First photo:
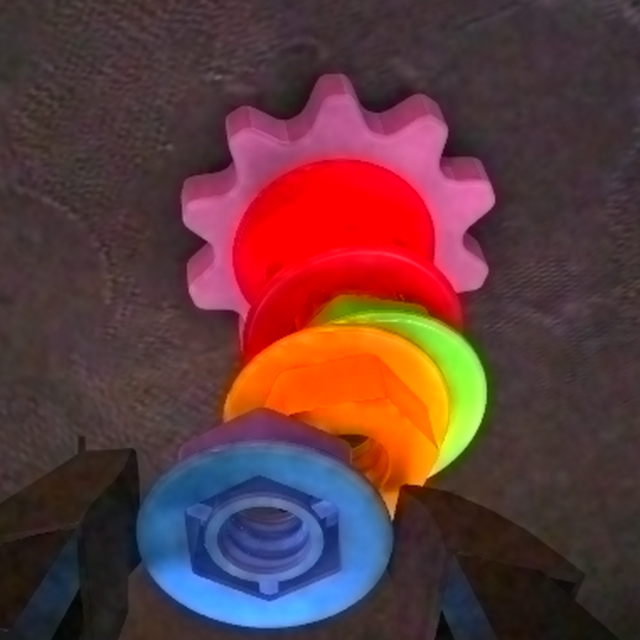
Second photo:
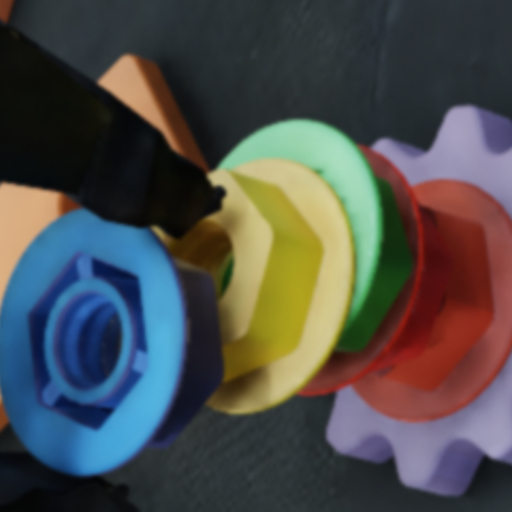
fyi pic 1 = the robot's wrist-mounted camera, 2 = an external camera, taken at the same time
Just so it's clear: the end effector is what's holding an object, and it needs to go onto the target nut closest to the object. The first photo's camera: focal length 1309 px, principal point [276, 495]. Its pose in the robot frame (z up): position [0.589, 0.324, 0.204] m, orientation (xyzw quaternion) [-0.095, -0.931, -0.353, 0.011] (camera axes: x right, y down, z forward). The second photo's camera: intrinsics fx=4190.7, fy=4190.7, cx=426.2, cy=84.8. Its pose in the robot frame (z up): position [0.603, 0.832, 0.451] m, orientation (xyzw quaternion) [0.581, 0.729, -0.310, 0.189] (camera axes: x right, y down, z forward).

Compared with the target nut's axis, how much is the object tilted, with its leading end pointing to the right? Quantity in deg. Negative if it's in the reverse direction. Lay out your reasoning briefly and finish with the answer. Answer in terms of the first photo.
Leading end at [267, 481]
10 mm back along its center line: [265, 530]
If it were straight, that would be at [273, 528]
The difference has a component of 8.6 px to the left
At about 7.35 px/mm, that's 8.6 / 7.35 = 1.2 mm
Its rear end leans asin(1.2 / 10) = 7° that way, so its leading end points to the right
Answer: 7
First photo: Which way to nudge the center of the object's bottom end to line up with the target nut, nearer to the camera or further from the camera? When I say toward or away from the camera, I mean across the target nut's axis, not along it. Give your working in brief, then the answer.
The first photo: leading end at [267, 481], target nut at [346, 470]
The second photo: leading end at [154, 347], target nut at [196, 267]
Let g be the gap along the axis, d the offset away from the first photo's camera, and s the offset to the right in the first photo
s ≈ -11.4 mm
In the first photo it looks -0.8 mm out along the axis: 0.65 g + 0.76 d + 0.04 s = -0.8
In the second photo it looks 2.3 mm out along the axis: 0.7 g - 0.71 d + 0.01 s = 2.3
Solving: g = 1.6 mm, d = -1.8 mm
Answer: further
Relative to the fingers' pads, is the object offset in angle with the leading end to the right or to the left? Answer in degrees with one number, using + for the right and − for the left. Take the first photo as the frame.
1
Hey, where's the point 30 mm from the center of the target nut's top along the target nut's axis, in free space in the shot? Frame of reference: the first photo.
[377, 623]
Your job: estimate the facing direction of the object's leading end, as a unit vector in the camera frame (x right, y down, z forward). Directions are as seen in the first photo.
[0.03, -0.67, 0.74]
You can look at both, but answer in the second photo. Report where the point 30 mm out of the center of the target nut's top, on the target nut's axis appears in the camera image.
[34, 219]
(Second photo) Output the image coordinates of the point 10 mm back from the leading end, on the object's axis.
[99, 341]
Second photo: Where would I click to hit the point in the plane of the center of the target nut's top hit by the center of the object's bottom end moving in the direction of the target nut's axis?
[162, 349]
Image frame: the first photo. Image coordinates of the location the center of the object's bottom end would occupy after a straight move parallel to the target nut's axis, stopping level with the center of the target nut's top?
[266, 474]
